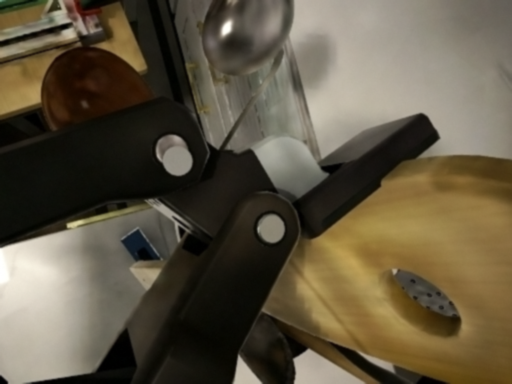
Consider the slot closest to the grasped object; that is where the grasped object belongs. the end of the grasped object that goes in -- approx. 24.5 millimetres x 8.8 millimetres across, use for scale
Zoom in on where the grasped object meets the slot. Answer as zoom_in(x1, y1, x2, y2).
zoom_in(90, 230, 190, 330)
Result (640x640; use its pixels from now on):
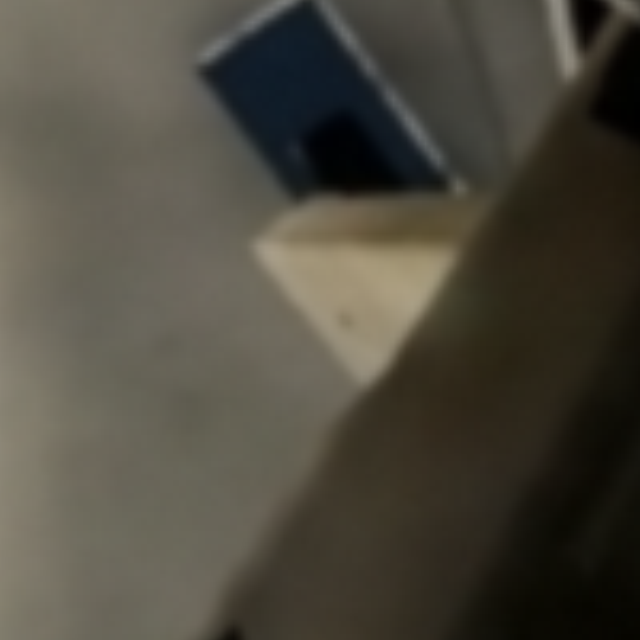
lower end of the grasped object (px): (335,296)
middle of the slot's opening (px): (365,190)
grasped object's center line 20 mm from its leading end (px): (378,296)
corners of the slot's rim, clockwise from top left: (288,146), (346,104), (441,233), (384,275)
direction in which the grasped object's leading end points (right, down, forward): [-0.49, 0.18, 0.85]
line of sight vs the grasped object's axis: 14°

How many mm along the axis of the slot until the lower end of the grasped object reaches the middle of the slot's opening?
Unclear when looking along the axis: about 106 to 152 mm. A look from the side would settle it.
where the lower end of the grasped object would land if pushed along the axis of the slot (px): (332,185)

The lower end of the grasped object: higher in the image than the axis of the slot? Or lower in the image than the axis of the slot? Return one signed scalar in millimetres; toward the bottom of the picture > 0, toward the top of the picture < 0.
-1.0

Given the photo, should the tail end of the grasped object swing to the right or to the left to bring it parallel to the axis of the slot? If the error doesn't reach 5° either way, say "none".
left

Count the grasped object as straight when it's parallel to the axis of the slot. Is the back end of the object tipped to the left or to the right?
right

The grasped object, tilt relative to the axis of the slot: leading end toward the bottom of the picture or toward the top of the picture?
down

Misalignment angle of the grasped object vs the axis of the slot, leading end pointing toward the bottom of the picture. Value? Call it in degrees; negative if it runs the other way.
8
